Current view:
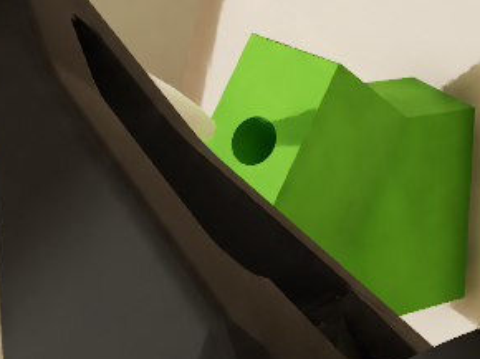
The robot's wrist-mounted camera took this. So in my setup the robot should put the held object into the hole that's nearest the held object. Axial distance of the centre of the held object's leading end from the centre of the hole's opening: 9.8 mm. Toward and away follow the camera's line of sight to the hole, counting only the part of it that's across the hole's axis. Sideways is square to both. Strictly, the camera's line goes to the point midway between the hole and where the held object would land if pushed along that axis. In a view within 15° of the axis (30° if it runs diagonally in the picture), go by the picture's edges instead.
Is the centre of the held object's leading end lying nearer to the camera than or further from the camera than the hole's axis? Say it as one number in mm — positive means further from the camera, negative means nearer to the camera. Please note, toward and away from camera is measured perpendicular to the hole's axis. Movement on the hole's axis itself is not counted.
3.9
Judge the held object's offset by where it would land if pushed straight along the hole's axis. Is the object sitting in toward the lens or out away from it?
out
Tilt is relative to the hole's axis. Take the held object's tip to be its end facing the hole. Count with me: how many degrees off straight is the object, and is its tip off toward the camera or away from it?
8 degrees, away from the camera.
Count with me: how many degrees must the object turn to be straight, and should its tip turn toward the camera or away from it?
8 degrees, toward the camera.
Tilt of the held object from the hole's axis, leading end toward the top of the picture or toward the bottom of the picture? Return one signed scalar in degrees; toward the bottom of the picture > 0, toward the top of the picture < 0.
-2
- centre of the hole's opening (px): (253, 140)
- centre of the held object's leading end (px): (205, 129)
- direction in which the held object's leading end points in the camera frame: [0.42, 0.26, 0.87]
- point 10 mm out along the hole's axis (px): (226, 125)
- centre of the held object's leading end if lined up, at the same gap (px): (227, 125)
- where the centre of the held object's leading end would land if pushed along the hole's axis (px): (232, 144)
